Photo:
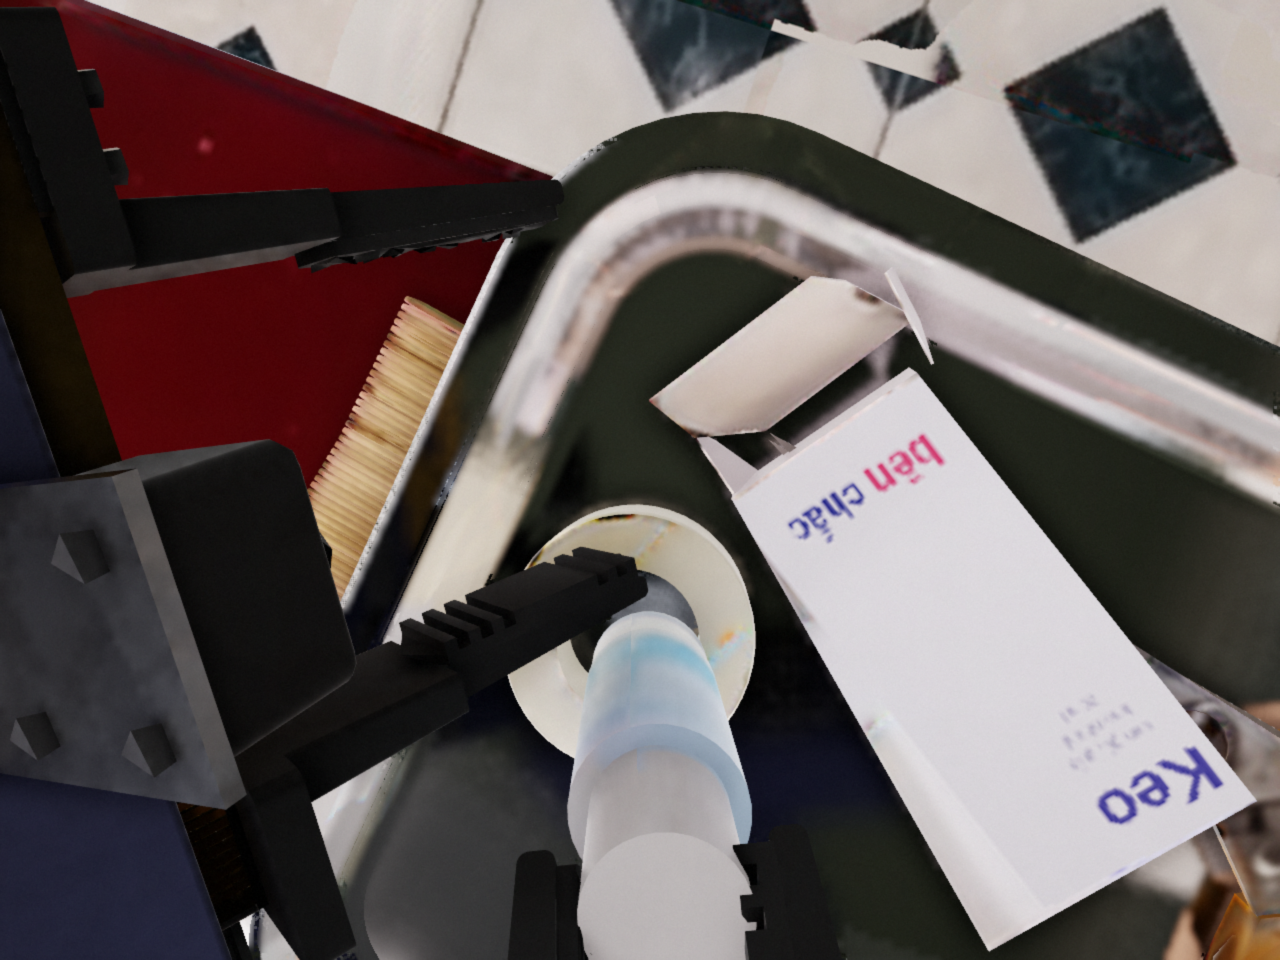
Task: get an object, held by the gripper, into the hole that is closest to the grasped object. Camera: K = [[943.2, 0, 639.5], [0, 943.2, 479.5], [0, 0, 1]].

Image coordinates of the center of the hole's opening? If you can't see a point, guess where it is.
[627, 642]

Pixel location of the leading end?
[649, 668]

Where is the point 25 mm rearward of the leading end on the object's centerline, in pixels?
[652, 711]

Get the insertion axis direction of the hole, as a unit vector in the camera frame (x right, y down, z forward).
[0.06, -0.06, 1.00]

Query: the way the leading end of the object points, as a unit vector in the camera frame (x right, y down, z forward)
[-0.01, -0.07, 1.00]

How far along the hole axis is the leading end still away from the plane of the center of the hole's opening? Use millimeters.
Hard to tell from nearly end-on: roughly 0 to 6 mm. A side view would settle it.

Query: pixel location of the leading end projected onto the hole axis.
[626, 646]

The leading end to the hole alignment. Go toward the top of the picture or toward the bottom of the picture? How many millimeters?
4.0 mm up

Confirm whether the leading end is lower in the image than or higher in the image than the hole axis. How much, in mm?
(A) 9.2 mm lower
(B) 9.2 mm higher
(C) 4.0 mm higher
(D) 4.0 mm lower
D

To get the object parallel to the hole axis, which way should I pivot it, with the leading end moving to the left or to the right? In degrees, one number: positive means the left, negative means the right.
-4

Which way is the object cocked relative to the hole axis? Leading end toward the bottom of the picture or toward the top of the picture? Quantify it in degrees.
1 degree up

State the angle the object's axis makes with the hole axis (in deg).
4
